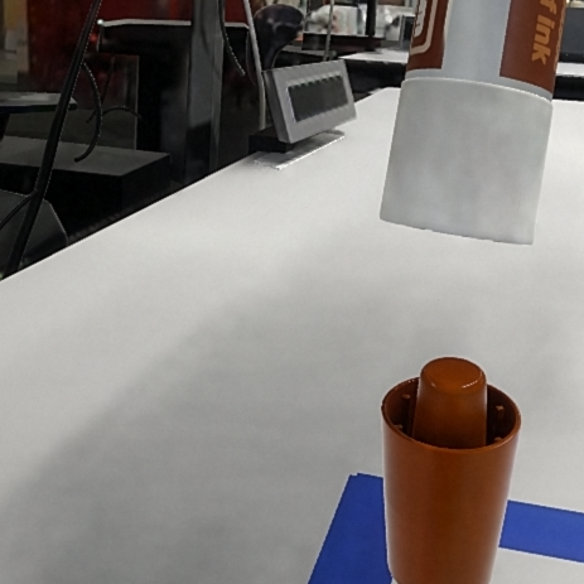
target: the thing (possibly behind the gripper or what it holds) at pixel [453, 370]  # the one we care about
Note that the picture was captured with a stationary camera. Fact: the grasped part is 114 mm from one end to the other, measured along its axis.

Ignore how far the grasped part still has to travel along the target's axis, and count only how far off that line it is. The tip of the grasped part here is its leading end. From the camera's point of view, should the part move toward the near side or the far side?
Toward the far side.

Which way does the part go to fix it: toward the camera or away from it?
Away from the camera, 9 mm.

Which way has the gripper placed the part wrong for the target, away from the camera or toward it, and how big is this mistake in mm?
Toward the camera, 9 mm.

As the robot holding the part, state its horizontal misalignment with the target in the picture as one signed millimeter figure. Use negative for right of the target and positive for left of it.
+1 mm

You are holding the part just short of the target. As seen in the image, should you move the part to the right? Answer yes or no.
Yes

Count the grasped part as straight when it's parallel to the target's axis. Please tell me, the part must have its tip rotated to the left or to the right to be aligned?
To the right.

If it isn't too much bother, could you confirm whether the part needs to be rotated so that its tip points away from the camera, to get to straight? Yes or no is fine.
Yes
